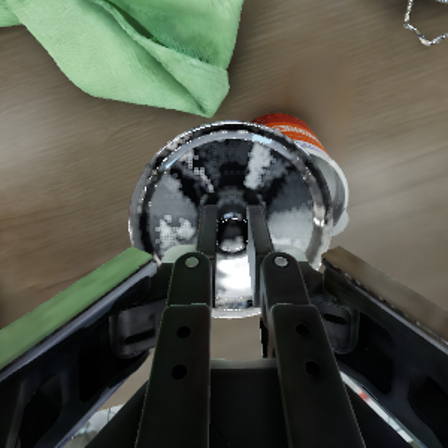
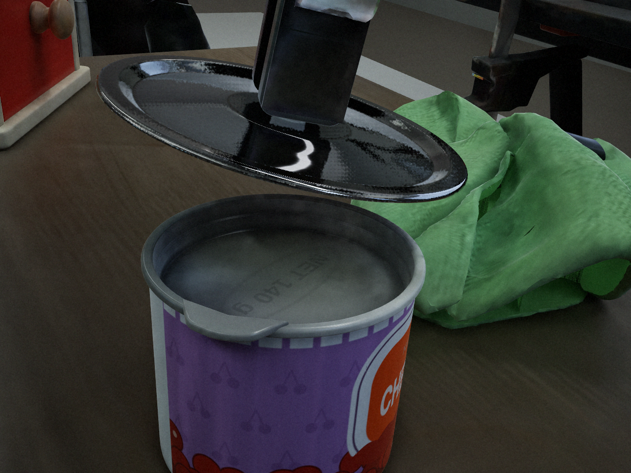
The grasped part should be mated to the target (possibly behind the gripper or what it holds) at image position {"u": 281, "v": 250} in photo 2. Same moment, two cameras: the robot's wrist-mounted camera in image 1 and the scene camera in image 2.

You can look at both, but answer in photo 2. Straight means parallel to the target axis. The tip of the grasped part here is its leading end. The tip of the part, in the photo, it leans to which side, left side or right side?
left
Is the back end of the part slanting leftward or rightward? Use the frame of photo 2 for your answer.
It slants rightward.
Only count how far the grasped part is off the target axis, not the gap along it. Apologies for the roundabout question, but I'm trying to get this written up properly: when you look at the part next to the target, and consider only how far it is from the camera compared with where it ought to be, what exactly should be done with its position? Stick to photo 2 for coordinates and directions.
Move it closer to the camera
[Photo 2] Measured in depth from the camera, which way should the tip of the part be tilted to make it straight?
Away from the camera
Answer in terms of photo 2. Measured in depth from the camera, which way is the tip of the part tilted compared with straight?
Toward the camera
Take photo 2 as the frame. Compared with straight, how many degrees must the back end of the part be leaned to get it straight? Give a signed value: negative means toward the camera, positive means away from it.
-2.1°
